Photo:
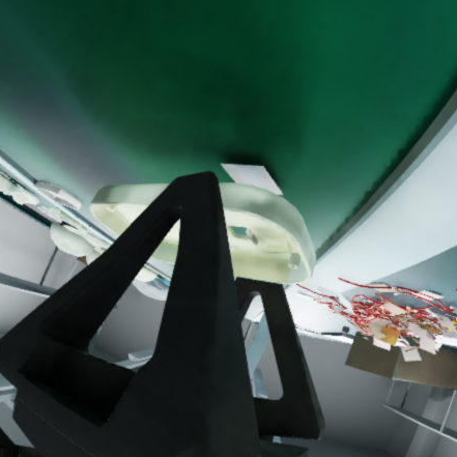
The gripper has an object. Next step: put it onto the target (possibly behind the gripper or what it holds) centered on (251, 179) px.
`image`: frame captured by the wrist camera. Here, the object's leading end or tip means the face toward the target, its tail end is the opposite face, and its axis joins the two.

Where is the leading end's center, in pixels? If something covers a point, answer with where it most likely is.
x=196, y=221
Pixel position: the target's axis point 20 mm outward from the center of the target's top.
x=236, y=218
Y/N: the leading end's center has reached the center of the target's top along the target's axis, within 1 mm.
No
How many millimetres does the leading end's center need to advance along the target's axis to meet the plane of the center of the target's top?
28.3 mm
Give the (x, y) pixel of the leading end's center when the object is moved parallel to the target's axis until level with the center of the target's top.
x=221, y=165
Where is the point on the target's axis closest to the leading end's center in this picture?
x=229, y=236
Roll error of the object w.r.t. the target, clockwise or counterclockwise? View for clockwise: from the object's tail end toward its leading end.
Clockwise
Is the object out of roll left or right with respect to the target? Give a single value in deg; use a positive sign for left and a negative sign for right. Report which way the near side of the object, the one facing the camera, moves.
-2
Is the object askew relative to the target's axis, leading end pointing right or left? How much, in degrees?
1 deg left
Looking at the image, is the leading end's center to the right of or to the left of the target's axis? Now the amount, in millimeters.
15.1 mm left
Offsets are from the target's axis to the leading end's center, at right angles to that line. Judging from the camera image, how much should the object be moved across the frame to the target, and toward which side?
15.1 mm toward the right
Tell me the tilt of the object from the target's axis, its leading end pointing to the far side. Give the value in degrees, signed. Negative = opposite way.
+9
